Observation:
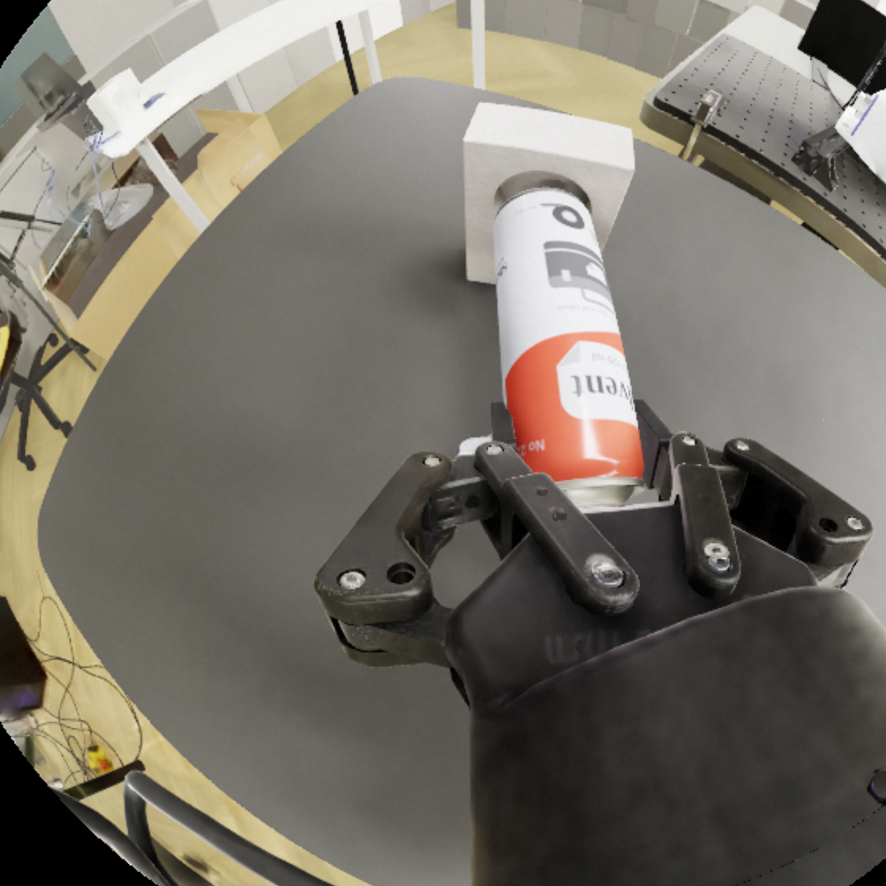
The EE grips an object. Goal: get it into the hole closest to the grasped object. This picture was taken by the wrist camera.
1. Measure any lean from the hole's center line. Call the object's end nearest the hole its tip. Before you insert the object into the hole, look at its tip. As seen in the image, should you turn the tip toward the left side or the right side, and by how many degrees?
The right side, 12 degrees
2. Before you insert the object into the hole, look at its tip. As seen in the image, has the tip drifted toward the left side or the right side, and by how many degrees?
The left side, 12 degrees
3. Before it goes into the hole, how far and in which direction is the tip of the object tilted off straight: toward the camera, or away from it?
4° away from the camera
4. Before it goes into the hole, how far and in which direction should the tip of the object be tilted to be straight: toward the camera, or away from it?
4° toward the camera
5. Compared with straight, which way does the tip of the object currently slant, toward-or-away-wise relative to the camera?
Away from the camera
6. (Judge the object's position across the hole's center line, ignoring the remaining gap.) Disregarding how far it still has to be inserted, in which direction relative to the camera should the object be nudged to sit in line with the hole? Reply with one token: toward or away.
toward
